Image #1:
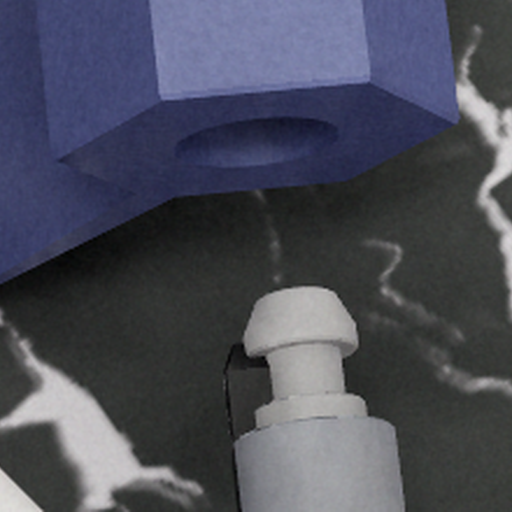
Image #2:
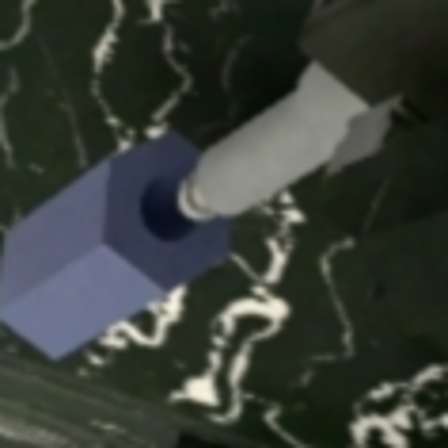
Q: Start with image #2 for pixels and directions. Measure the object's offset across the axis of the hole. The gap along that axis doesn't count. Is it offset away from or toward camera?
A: Toward
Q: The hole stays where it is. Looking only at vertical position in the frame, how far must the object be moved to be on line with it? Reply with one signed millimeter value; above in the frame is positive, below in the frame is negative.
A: +1.6 mm
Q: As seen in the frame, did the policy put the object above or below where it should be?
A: Below
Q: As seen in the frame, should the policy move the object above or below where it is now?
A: Above
